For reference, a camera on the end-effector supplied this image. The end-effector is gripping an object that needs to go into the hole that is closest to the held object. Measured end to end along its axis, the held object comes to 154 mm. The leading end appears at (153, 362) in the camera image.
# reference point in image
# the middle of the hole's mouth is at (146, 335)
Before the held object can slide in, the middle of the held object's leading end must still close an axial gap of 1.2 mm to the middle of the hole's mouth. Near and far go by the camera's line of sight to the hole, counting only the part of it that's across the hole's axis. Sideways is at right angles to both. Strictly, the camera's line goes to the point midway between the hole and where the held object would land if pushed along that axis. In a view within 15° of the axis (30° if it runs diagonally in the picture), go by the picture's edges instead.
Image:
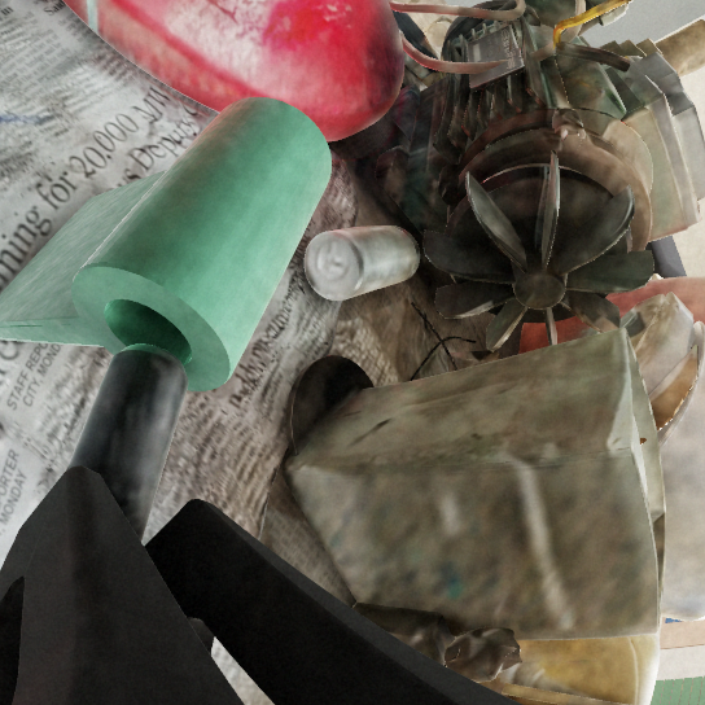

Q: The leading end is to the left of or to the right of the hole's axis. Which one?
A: Right

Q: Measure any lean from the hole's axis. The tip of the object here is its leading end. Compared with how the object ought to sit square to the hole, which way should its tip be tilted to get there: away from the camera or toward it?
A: Toward it

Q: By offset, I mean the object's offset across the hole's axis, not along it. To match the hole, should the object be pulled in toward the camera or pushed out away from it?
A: Pulled in

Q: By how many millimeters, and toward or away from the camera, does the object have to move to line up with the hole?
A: 4.5 mm toward the camera.

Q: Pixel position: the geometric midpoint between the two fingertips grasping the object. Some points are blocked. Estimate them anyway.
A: (115, 517)

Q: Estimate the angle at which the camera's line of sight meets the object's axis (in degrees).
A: 58.3°

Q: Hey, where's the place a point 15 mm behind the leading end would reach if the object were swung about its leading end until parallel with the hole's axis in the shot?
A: (104, 439)

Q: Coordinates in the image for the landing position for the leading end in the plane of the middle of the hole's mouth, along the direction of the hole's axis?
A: (156, 357)

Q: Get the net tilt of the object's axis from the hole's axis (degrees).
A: 13.2°
